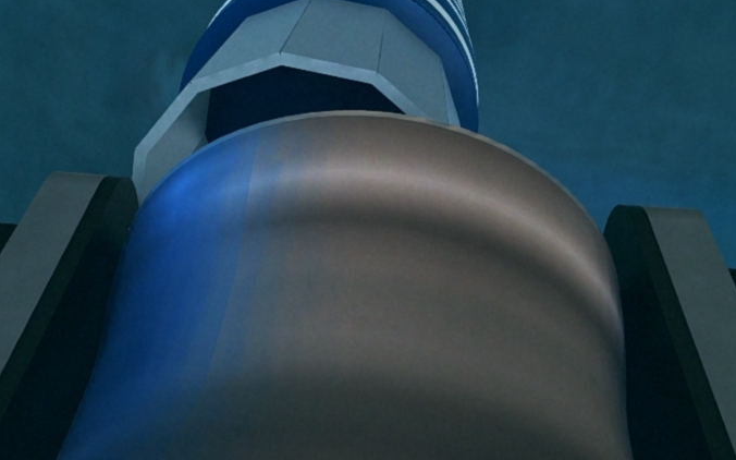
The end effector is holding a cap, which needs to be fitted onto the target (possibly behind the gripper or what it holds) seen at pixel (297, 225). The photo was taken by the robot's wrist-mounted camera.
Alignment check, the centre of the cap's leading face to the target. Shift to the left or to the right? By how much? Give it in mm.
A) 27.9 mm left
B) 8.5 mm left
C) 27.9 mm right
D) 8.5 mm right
B
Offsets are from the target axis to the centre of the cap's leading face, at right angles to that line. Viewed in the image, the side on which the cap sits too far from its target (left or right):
Right
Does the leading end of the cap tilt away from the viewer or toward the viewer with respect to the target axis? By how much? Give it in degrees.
Toward, 16°
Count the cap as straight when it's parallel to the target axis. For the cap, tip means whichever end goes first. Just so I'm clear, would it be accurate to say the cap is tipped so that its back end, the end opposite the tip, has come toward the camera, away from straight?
No
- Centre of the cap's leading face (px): [363, 314]
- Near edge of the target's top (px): [326, 55]
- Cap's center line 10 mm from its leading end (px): [355, 400]
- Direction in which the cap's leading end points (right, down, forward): [0.10, -0.64, 0.76]
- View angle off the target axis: 26°
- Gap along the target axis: 17.6 mm
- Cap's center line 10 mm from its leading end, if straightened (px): [357, 376]
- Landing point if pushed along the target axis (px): [371, 233]
